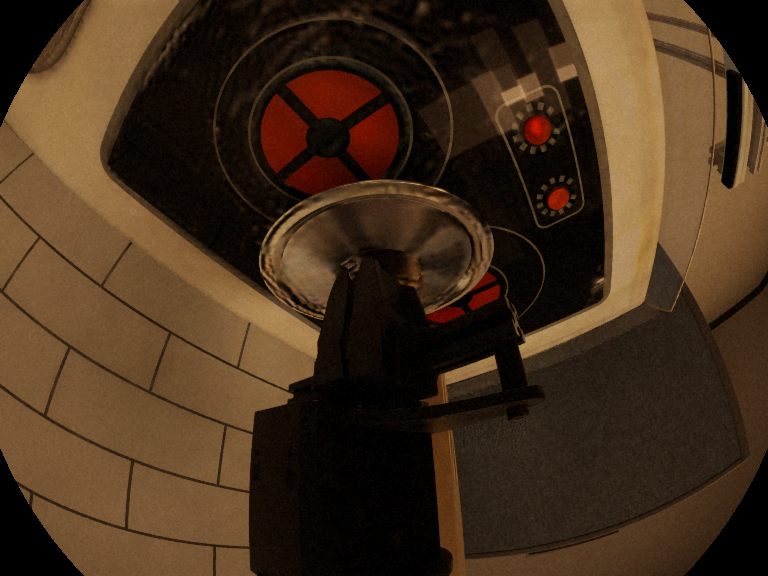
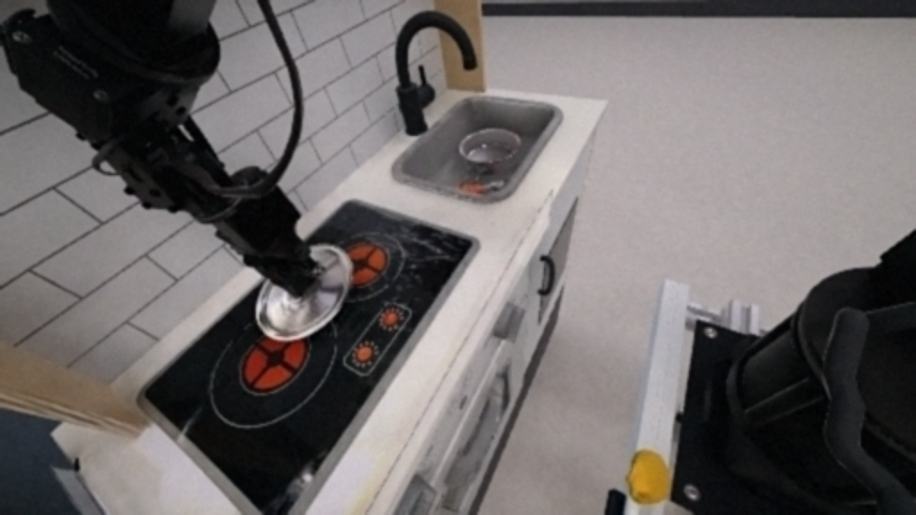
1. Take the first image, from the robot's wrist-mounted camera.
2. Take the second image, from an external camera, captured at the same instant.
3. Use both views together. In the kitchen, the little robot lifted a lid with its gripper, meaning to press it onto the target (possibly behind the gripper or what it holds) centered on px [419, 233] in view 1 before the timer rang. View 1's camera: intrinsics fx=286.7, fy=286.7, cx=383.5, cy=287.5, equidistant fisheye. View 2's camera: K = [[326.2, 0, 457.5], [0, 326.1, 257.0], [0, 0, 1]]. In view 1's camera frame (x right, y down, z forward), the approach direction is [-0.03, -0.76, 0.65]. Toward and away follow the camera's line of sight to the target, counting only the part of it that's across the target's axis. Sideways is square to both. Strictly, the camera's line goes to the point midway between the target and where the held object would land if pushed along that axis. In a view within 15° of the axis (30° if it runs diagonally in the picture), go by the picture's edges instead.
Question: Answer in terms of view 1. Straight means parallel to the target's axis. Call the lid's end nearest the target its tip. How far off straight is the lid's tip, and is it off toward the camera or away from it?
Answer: 10°, toward the camera
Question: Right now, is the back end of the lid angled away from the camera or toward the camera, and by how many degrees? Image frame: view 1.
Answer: Away from the camera, 10 degrees
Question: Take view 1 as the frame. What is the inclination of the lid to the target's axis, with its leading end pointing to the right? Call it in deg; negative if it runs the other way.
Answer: -2
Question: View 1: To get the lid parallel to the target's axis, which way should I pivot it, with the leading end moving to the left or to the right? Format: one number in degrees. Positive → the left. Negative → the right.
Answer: -2
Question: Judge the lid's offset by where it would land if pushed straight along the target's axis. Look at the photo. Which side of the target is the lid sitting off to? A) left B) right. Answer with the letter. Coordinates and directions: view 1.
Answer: A
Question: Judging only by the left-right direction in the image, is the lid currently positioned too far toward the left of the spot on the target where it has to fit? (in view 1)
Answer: Yes
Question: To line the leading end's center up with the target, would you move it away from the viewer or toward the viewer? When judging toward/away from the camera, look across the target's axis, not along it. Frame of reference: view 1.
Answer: Toward
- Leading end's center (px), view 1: (378, 270)
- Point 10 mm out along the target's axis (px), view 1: (422, 247)
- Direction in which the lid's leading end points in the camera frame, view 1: [-0.09, -0.85, 0.52]
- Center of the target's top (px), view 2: (324, 309)
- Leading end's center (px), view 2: (306, 289)
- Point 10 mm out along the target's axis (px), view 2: (319, 303)
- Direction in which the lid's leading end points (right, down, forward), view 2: [0.25, 0.52, 0.81]
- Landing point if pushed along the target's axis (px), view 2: (313, 298)
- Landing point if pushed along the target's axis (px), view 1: (377, 247)
